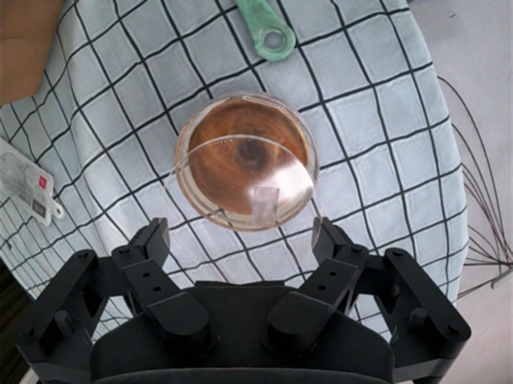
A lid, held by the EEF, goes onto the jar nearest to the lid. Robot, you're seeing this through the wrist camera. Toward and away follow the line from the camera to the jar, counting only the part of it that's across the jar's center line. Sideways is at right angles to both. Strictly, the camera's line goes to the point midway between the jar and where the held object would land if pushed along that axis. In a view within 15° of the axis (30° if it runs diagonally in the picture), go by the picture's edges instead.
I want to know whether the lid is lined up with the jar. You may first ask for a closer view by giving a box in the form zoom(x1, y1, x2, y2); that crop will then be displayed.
zoom(100, 30, 420, 350)
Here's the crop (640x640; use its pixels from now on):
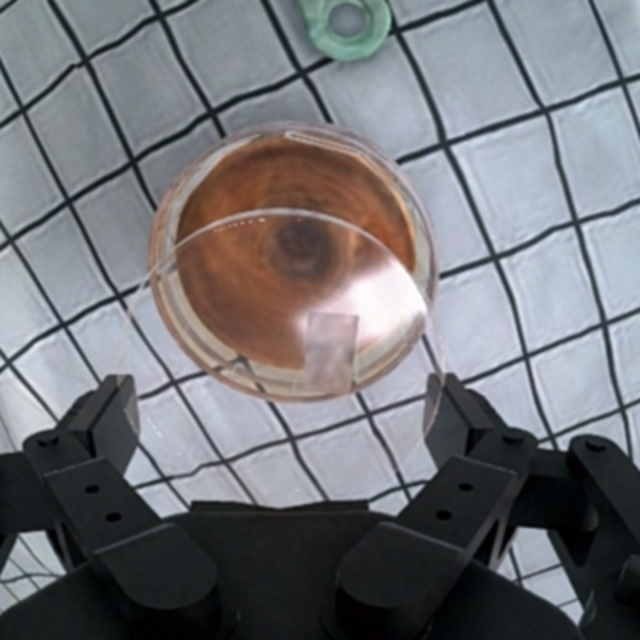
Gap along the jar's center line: 12 mm
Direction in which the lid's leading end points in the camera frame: [-0.05, -0.33, 0.94]
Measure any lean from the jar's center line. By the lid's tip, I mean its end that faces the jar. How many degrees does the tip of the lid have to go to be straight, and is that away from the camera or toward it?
7°, toward the camera
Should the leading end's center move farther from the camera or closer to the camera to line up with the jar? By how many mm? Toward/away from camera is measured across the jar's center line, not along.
Closer, 21 mm
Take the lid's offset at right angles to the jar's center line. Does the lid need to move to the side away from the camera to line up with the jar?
No
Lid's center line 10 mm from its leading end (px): (280, 382)
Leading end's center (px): (280, 366)
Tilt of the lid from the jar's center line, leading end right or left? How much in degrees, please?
Left, 7°
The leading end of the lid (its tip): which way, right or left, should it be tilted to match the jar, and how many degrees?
Right, 7°
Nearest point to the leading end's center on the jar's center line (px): (281, 290)
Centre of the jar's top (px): (287, 276)
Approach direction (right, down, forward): [0.10, -0.39, 0.91]
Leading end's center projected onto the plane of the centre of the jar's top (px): (287, 347)
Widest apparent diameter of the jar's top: 294 px
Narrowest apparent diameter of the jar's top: 275 px
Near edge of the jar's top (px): (342, 133)
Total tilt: 9°
